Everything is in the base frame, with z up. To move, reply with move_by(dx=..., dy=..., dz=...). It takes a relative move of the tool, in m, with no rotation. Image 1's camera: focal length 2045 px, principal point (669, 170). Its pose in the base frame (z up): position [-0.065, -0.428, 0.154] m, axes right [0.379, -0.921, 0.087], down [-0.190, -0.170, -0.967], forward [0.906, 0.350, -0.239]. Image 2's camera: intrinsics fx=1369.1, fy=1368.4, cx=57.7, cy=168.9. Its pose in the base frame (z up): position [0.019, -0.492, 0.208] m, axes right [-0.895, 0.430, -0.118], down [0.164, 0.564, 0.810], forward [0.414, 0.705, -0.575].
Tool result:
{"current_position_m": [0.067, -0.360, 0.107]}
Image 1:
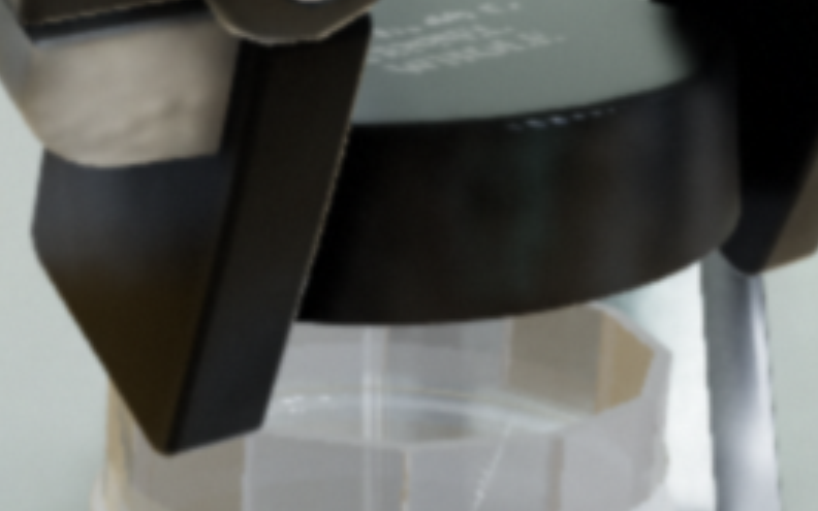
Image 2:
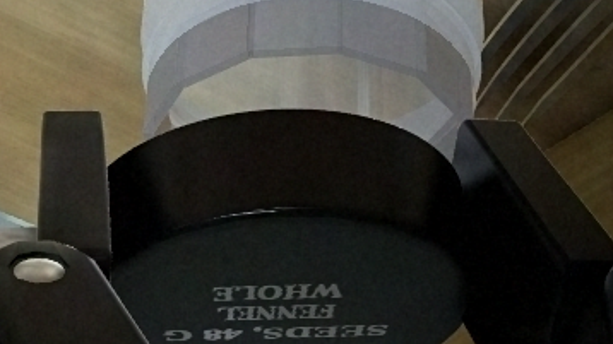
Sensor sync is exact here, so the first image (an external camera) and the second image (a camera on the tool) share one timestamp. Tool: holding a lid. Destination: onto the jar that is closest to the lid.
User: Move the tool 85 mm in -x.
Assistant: move_by(dx=-0.085, dy=0.000, dz=0.000)
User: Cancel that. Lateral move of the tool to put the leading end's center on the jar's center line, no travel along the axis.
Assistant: move_by(dx=-0.005, dy=-0.001, dz=0.000)
